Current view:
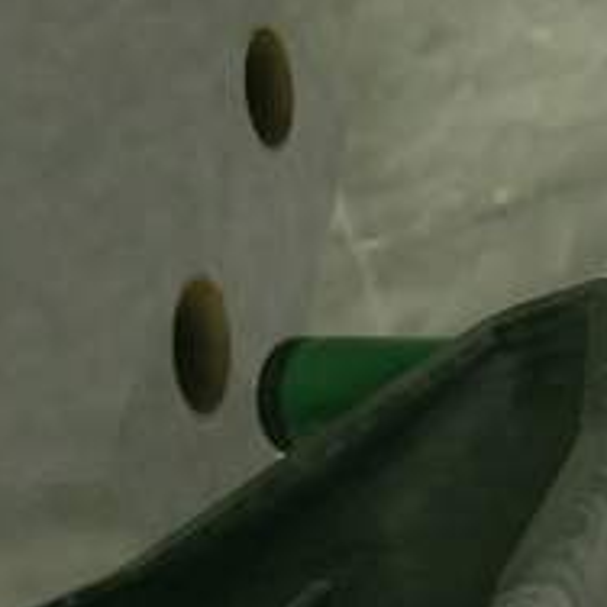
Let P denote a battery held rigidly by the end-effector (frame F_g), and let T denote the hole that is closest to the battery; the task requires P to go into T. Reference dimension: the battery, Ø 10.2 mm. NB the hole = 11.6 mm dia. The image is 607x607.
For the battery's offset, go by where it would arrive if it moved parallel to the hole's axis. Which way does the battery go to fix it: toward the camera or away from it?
Away from the camera, 2.2 mm.

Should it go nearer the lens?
No

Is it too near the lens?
Yes

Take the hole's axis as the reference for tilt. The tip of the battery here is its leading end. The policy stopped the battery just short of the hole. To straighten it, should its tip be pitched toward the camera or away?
Its tip should be pitched toward the camera.

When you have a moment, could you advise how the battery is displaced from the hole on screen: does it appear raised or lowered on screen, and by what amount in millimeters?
Lowered, 4.5 mm

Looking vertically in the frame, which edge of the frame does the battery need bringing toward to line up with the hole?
The top edge

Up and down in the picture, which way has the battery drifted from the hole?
Down
